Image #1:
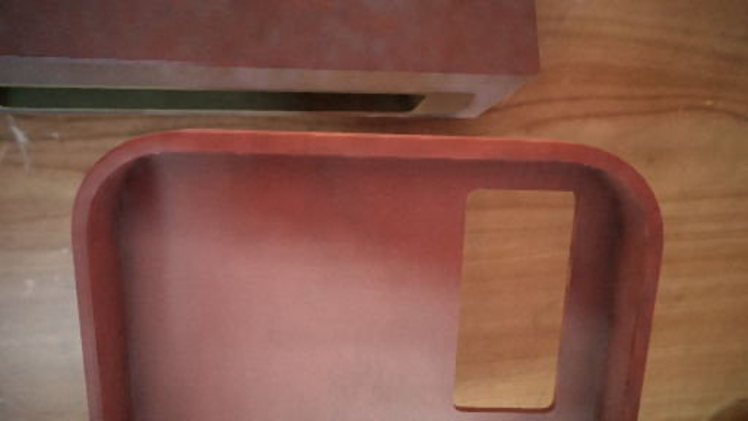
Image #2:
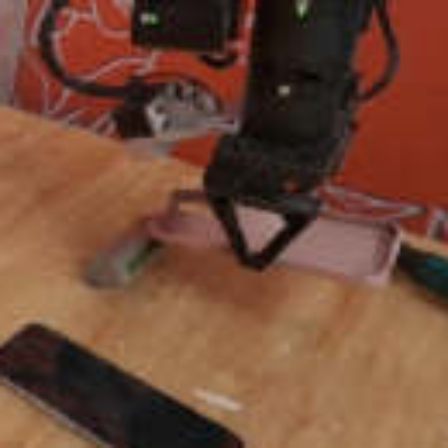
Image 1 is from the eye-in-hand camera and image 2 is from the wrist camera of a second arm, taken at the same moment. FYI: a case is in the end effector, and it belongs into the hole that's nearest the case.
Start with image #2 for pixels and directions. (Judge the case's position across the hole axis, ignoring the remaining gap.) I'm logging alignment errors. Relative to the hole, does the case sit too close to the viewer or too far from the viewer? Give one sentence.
It sits too far from the viewer.

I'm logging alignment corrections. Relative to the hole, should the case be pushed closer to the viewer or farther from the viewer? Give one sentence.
It should be pushed closer to the viewer.

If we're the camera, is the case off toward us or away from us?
away from us

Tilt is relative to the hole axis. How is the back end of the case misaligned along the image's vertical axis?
Tilted down

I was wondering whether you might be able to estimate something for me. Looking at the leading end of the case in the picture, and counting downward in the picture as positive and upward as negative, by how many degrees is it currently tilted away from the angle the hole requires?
-17°

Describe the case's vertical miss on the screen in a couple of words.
Too far up

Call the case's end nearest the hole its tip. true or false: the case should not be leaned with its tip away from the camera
false
